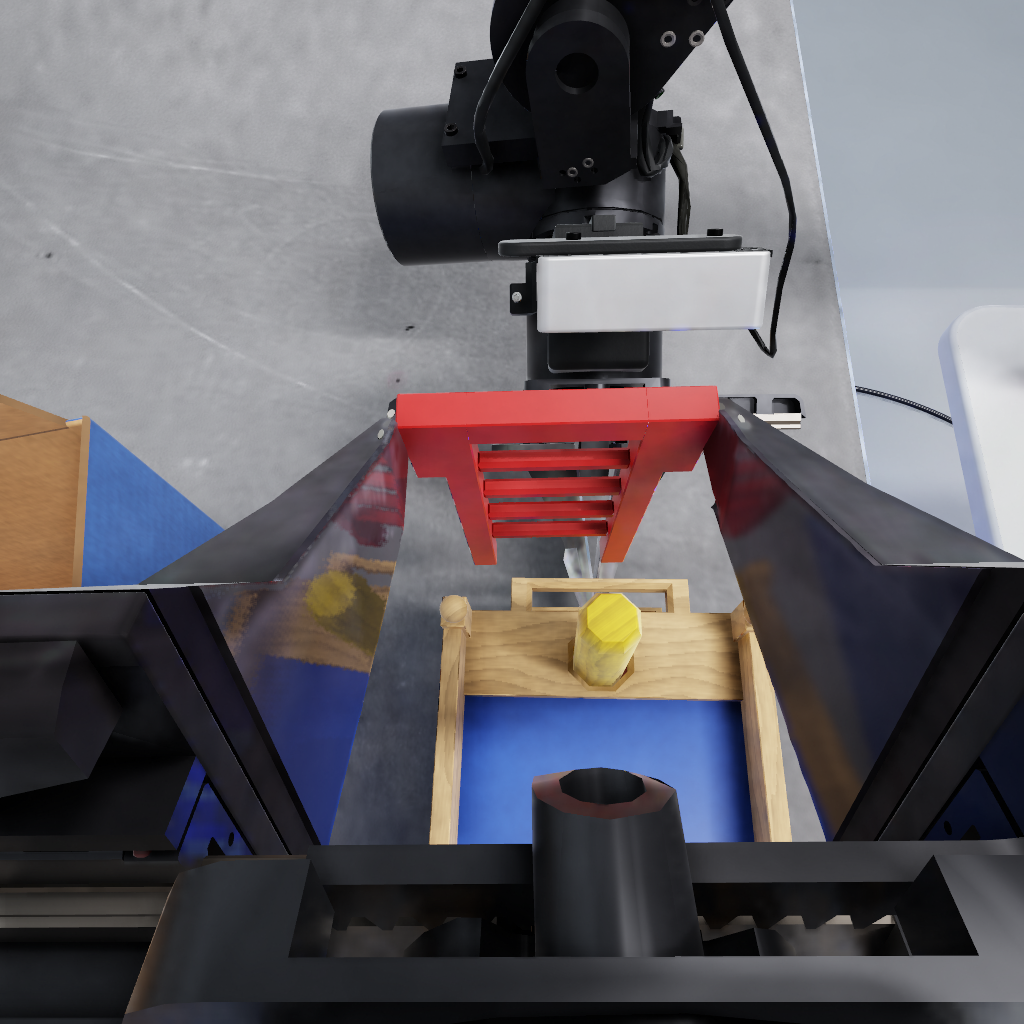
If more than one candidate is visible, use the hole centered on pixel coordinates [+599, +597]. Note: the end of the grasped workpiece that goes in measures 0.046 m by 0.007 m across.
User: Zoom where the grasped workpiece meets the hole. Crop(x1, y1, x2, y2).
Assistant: crop(350, 310, 750, 710)
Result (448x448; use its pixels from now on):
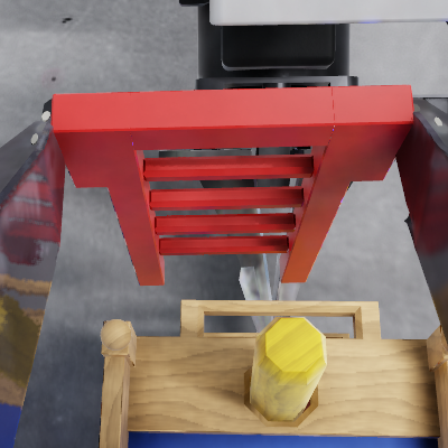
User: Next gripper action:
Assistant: Tilt the grasped workpiece's tail end 4° farther from the camera, pivoting on its bottom. Move the grasped workpiece 18 mm right and 4 mm closer to the camera. Then guide it straight in.
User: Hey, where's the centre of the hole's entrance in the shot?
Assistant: [279, 322]
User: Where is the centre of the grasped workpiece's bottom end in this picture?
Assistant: [221, 276]
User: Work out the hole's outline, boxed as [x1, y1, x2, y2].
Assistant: [199, 305, 359, 338]
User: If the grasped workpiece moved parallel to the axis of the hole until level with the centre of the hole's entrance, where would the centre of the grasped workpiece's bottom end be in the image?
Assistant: [222, 305]
